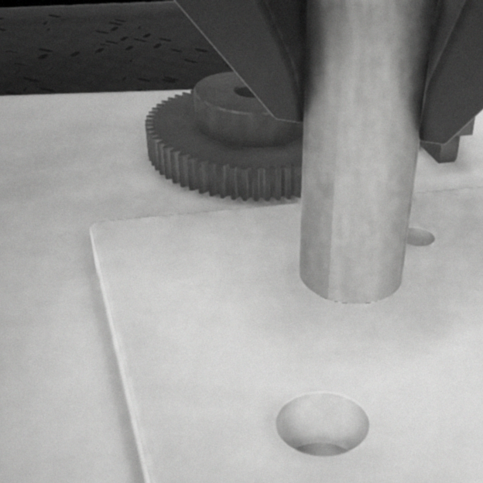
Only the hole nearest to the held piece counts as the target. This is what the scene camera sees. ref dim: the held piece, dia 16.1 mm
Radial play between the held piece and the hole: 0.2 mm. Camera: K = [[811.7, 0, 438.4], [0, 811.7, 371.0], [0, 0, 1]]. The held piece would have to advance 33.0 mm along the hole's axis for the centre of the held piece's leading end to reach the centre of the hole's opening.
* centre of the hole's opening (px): (323, 422)
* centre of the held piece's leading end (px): (350, 275)
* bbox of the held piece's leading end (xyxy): [299, 248, 401, 306]
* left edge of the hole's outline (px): (276, 419)
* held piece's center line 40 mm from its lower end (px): (371, 11)
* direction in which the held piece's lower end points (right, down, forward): [-0.14, 0.76, 0.64]
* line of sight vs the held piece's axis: 56°
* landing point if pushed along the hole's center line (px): (340, 427)

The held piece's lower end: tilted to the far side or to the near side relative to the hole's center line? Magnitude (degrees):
far side, 1°

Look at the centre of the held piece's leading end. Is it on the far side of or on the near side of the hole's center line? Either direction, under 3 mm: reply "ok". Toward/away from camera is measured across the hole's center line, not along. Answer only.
ok
